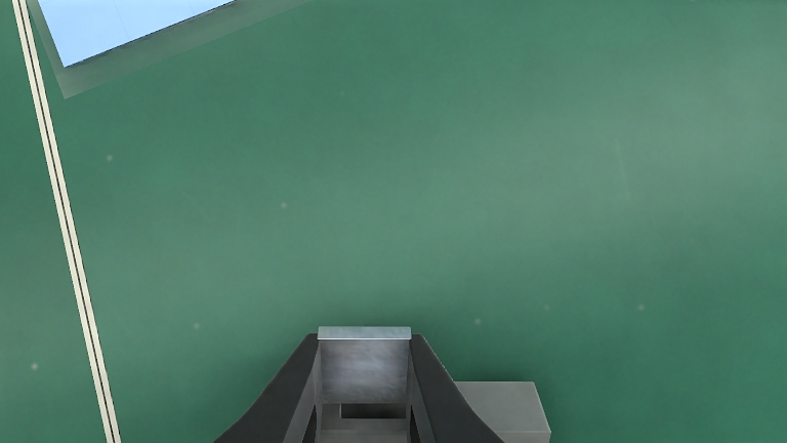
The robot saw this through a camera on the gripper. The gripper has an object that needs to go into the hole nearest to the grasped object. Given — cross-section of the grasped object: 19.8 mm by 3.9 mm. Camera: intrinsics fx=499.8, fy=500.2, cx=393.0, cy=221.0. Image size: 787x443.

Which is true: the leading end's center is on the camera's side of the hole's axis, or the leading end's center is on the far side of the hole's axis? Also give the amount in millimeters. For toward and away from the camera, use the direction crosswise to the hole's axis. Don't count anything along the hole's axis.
Far side, 2.4 mm
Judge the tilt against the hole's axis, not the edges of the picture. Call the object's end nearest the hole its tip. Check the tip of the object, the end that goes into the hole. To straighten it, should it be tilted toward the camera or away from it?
Toward the camera
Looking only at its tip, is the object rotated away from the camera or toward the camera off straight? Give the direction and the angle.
Away from the camera, 2°
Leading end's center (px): [364, 396]
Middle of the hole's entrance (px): [386, 408]
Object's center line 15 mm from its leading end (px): [364, 349]
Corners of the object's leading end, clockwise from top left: [322, 390], [406, 390], [407, 403], [321, 403]
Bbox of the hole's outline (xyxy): [338, 398, 434, 418]
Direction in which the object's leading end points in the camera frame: [-0.03, 0.86, 0.50]
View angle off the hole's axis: 41 degrees
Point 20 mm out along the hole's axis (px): [387, 341]
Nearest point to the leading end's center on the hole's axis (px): [386, 404]
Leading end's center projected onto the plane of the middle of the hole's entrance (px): [364, 400]
